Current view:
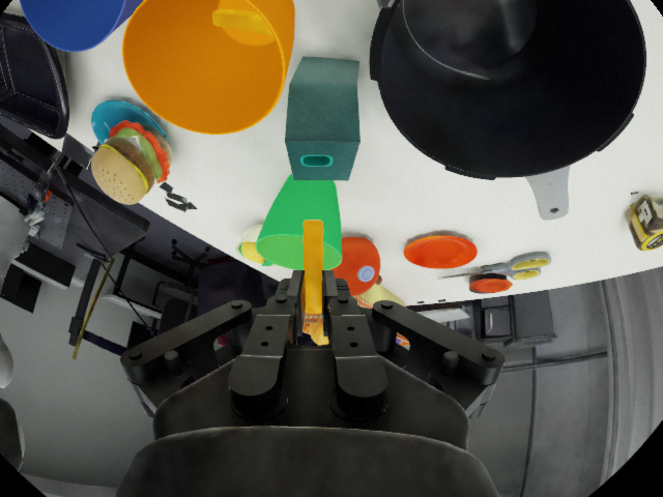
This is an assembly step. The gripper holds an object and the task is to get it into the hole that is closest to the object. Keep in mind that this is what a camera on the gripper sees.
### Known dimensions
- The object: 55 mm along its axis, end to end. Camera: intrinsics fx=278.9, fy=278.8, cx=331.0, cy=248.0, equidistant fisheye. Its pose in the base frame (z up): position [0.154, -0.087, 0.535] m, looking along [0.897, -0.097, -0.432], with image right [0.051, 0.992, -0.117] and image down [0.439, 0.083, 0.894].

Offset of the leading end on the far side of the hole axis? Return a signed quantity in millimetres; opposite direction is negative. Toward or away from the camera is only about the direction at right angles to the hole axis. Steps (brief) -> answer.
Leading end at [313, 220], hole at [316, 160]
Gap along the axis ≈ 34.3 mm
Pushed straight in, it lands at [313, 163]
Its miss has a component of 2.9 px to the far side
Scale that way ≈ 0.71 px/mm
Offset = 2.9 / 0.71 = 4.1 mm
So: 4.1

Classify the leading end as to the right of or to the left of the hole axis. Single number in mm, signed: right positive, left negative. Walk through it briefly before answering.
Leading end at [313, 220], hole at [316, 160]
Gap along the axis ≈ 34.3 mm
Pushed straight in, it lands at [313, 163]
Its miss has a component of 2.8 px left
Scale that way ≈ 1.72 px/mm
Offset = 2.8 / 1.72 = 1.6 mm
So: -1.6

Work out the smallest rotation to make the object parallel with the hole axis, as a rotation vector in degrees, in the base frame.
[-2, -18, 2]

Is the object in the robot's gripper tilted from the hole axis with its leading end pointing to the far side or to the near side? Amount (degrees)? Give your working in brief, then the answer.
If it were straight, the object would be seen about 77° from end-on
It's seen about 96° from end-on
Its rear end leans 96 - 77 = 19° to the far side, so its leading end points to the near side
So: near side, 19°

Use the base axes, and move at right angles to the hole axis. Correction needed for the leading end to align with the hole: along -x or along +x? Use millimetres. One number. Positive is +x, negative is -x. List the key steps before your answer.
Move right ≈ 1.6 mm, along [0.11, 0.98, -0.14]
Move to the far side ≈ -4.0 mm, along [0.94, -0.15, -0.31]
x: 1.6 × 0.11 + -4.0 × 0.94 = -3.6 mm
So: -3.6

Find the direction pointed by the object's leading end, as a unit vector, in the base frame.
[-0.61, -0.05, -0.79]

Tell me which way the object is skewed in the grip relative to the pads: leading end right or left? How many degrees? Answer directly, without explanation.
0°

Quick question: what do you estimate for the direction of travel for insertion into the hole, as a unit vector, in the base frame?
[-0.33, -0.10, -0.94]

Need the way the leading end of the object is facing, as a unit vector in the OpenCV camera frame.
[0.01, -0.98, -0.20]

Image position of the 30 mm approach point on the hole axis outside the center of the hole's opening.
[316, 210]

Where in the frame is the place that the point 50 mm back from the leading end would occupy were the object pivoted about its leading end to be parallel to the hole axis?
[312, 310]
